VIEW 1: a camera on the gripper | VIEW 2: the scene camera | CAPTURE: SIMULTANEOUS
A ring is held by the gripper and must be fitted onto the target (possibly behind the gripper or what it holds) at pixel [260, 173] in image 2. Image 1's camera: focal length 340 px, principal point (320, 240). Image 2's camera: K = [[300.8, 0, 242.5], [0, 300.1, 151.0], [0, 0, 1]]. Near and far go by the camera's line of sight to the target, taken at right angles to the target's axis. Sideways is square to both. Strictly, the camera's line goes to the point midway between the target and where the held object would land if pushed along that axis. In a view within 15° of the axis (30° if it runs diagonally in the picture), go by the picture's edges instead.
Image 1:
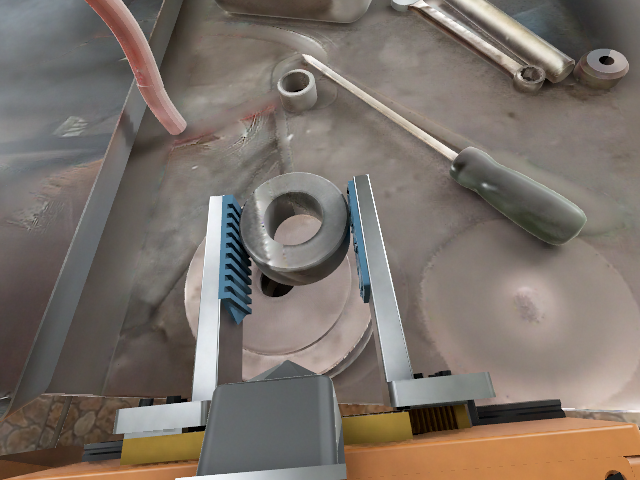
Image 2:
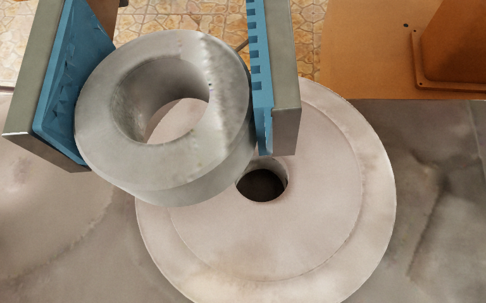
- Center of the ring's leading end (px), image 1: (300, 238)
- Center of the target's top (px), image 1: (276, 277)
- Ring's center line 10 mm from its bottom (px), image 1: (296, 227)
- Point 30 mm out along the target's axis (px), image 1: (260, 255)
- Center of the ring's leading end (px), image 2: (183, 132)
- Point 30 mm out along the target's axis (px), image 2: (258, 143)
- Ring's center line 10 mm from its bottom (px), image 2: (172, 115)
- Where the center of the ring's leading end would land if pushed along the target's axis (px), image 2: (210, 178)
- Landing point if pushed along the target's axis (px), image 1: (314, 271)
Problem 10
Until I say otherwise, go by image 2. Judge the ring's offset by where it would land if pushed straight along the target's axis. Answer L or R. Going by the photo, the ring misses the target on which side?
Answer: L
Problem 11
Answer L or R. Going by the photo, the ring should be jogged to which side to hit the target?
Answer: R
